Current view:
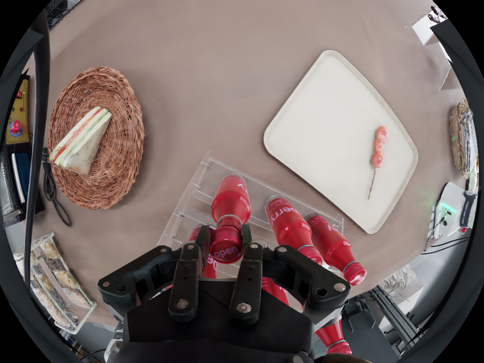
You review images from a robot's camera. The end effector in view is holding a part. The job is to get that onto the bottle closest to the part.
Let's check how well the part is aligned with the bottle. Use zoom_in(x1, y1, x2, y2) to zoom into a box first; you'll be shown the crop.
zoom_in(170, 180, 270, 280)
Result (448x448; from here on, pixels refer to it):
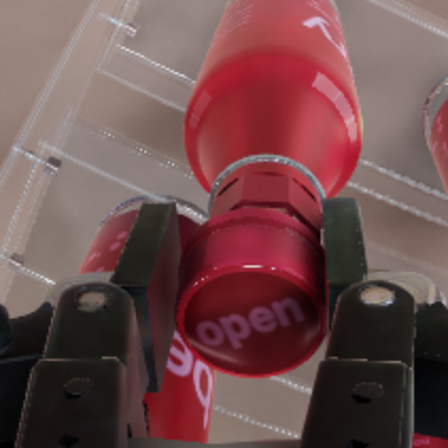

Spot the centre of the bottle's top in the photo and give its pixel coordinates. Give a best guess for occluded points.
(263, 251)

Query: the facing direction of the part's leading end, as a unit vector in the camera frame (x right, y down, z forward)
[-0.04, -0.28, 0.96]

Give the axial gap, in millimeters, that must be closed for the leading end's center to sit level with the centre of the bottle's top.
3.3 mm

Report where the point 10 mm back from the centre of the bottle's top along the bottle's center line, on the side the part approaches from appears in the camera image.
(261, 276)

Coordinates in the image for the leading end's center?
(254, 271)

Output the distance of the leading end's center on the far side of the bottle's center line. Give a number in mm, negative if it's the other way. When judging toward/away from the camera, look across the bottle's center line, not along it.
+2.9

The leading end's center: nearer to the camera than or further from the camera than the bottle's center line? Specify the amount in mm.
further, 2.9 mm

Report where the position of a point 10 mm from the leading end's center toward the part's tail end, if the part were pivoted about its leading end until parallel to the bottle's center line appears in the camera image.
(251, 298)

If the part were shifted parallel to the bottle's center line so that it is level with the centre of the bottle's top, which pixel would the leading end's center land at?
(254, 262)

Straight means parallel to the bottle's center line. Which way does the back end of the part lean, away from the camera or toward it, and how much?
Away from the camera, 4 degrees.

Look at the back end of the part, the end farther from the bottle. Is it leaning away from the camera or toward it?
Away

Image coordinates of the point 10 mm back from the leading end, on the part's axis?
(252, 301)

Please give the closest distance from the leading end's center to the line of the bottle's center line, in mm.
3.3 mm
